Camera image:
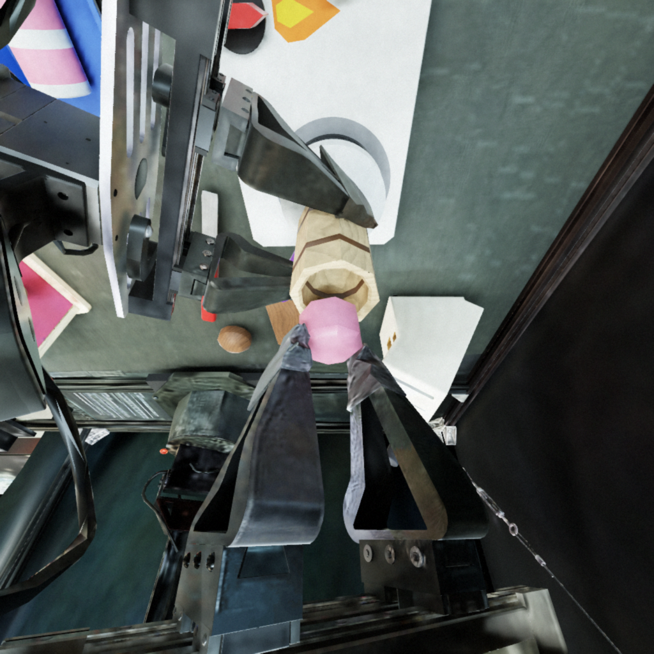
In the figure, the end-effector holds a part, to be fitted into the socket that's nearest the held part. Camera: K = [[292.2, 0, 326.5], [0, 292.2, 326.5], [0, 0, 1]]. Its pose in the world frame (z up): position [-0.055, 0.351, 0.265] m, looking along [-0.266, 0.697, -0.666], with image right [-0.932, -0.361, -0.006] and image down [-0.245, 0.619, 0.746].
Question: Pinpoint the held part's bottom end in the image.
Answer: [328, 310]
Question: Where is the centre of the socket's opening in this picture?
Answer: [335, 297]
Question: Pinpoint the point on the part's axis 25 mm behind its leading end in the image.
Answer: [332, 353]
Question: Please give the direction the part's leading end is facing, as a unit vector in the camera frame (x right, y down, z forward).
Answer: [-0.06, -0.79, 0.62]
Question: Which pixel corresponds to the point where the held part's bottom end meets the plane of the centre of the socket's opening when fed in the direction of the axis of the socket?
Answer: [328, 302]
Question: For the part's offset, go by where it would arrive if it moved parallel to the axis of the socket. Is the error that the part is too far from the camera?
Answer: Yes
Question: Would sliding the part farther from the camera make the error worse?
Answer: Yes
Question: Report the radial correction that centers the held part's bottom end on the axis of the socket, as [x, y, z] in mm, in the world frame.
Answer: [-1.8, -4.5, 0.0]
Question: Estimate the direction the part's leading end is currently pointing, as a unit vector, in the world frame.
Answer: [0.08, -0.04, -1.00]
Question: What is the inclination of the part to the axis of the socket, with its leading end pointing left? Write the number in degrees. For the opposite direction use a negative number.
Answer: 3
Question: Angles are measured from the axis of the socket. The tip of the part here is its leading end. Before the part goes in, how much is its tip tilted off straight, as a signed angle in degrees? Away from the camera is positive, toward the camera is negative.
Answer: -4°
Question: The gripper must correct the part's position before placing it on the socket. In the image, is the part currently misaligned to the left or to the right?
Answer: To the left
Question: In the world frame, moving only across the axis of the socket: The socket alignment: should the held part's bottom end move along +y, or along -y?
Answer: -y
